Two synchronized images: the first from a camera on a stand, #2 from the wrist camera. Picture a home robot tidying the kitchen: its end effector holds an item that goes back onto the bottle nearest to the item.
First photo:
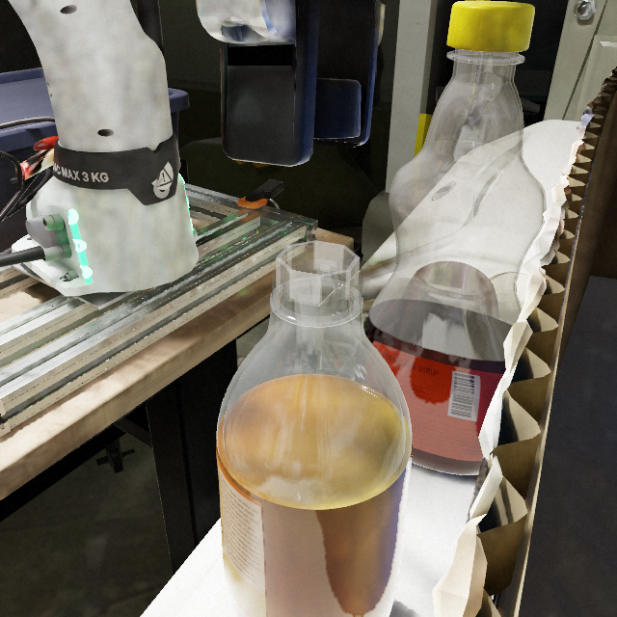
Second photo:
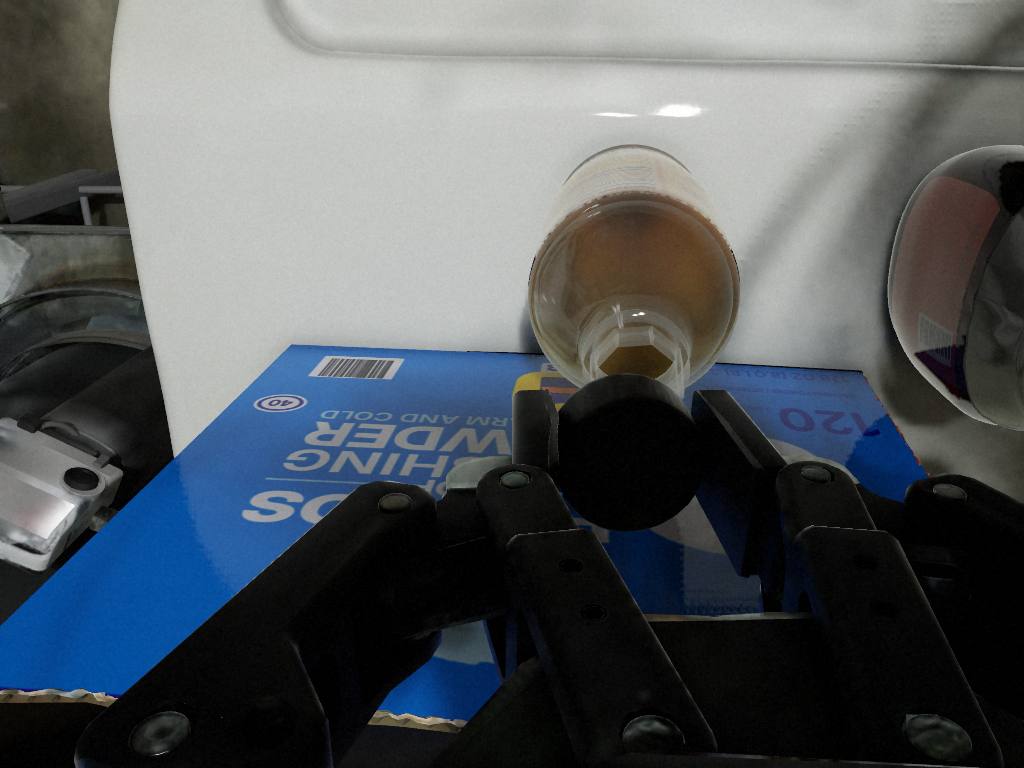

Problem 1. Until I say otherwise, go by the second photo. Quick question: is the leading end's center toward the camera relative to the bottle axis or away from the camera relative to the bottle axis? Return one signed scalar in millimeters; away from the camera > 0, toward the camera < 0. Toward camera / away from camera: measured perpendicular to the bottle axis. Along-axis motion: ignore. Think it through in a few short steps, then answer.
The second photo: leading end at (621, 440), bottle at (637, 383)
The first photo: leading end at (301, 133), bottle at (318, 257)
Let g be the gap along the axis, d the offset away from the second photo's camera, and s the offset to the right in the second photo
s ≈ -3.9 mm
In the second photo it looks 11.6 mm out along the axis: 0.41 g + 0.91 d + 0.02 s = 11.6
In the first photo it looks 31.9 mm out along the axis: 0.9 g - 0.16 d + 0.41 s = 31.9
Solving: g = 36.6 mm, d = -3.6 mm
Final answer: -3.6
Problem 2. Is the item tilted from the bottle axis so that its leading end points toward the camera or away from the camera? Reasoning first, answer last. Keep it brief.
Leading end at (621, 440)
10 mm back along its center line: (630, 461)
If it were straight, that would be at (621, 464)
The difference has a component of 2.1 px toward the camera
At about 4.45 px/mm, that's 2.1 / 4.45 = 0.5 mm
Its rear end leans asin(0.5 / 10) = 3° that way, so its leading end points away from the camera
Final answer: Away
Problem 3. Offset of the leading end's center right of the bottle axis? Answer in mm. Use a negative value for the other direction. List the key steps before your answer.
Leading end at (621, 440), bottle at (637, 383)
Gap along the axis ≈ 36.7 mm
Pushed straight on, it lands at (621, 370)
Its miss has a component of 16.0 px left
Scale that way ≈ 4.05 px/mm
Offset = 16.0 / 4.05 = 4.0 mm
Final answer: -4.0
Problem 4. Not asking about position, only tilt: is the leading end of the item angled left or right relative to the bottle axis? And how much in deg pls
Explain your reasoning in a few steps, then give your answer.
Leading end at (621, 440)
10 mm back along its center line: (630, 461)
If it were straight, that would be at (621, 464)
The difference has a component of 9.0 px right
At about 5.14 px/mm, that's 9.0 / 5.14 = 1.8 mm
Its rear end leans asin(1.8 / 10) = 10° that way, so its leading end points left
Final answer: 10° left
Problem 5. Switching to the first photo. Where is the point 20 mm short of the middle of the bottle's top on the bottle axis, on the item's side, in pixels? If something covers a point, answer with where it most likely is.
(319, 192)
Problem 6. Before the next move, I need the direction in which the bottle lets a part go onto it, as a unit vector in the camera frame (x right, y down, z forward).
[-0.01, 0.86, 0.51]
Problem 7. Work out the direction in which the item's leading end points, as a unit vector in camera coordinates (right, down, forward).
[-0.03, 0.94, 0.35]
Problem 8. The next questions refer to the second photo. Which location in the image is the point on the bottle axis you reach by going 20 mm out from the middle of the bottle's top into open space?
(638, 419)
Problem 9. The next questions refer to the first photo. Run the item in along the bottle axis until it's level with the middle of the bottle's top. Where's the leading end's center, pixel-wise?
(301, 260)
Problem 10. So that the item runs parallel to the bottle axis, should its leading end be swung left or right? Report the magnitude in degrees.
1° right
